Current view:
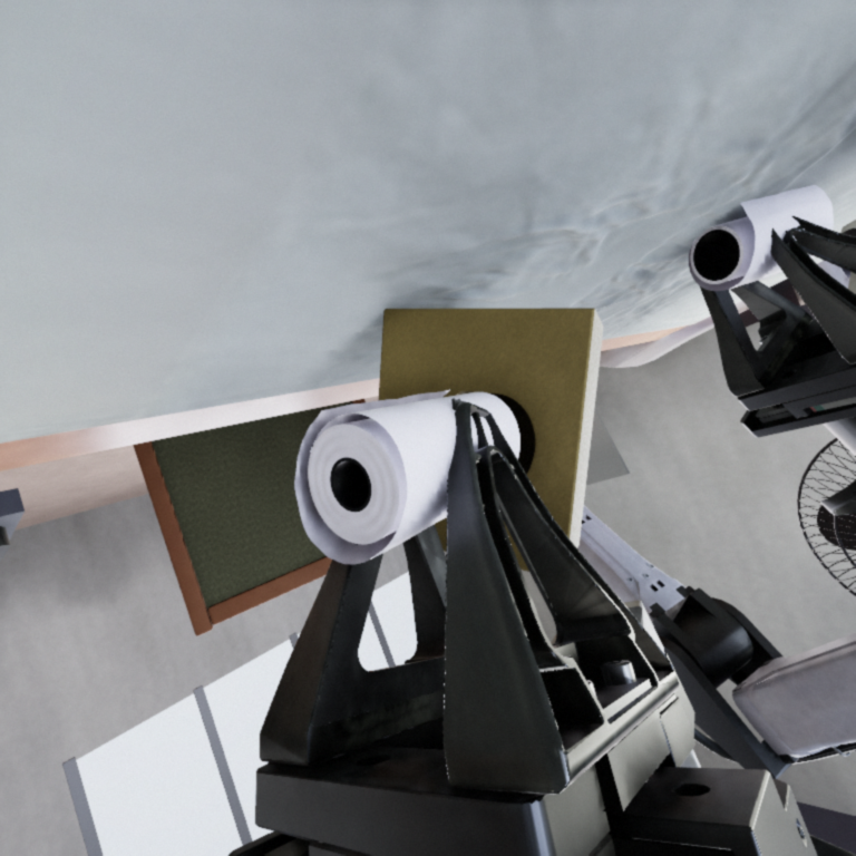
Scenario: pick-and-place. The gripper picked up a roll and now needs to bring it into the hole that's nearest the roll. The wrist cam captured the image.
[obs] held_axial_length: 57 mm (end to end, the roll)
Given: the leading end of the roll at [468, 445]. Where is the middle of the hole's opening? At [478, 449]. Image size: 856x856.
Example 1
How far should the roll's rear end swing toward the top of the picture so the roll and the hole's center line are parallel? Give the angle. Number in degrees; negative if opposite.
1.5
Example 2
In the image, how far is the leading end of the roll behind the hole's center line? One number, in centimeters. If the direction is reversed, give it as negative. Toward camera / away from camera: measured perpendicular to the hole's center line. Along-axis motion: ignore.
0.04
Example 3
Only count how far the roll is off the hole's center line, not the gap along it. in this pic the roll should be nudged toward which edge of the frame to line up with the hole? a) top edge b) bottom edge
b
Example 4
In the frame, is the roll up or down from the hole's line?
It's up from the line in the frame.
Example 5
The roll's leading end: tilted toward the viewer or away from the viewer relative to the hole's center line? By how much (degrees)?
9.8° toward
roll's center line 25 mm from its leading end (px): [425, 460]
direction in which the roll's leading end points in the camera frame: [0.55, -0.14, 0.82]
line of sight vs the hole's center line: 19.7°
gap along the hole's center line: 0.72 cm
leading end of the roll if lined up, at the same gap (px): [471, 451]
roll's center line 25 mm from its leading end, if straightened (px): [437, 454]
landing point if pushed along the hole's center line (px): [475, 443]
